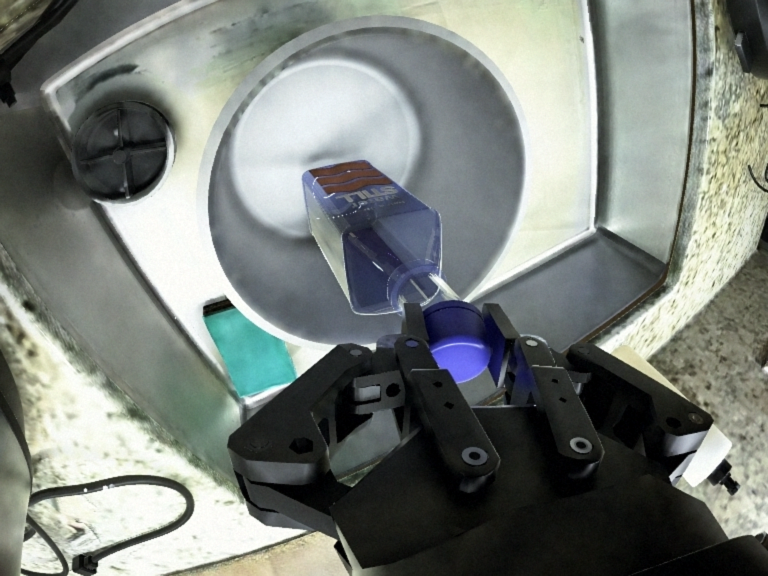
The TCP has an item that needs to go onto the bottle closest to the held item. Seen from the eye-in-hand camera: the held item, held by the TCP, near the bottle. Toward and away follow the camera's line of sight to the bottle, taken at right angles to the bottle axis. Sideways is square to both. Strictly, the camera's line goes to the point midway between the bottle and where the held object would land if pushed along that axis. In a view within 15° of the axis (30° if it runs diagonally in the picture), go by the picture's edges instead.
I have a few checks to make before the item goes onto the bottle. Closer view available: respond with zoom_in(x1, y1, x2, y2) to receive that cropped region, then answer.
zoom_in(380, 270, 510, 400)
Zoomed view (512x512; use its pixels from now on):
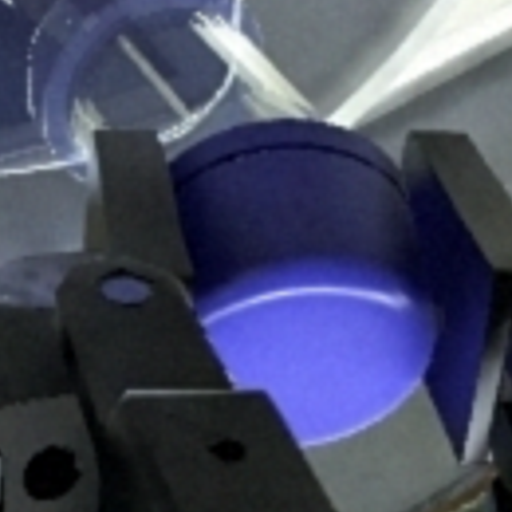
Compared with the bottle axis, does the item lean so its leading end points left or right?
Right
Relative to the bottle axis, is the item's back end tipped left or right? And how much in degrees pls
21° left
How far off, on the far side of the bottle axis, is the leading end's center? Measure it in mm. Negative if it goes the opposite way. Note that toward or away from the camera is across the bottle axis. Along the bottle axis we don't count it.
-2
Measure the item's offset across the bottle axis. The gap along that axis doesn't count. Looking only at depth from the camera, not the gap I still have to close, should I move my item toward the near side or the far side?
Toward the far side.
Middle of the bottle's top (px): (233, 181)
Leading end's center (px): (273, 222)
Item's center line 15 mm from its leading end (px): (289, 319)
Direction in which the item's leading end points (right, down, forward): [0.01, -0.63, 0.78]
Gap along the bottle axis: 11 mm
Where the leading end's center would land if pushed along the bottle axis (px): (230, 169)
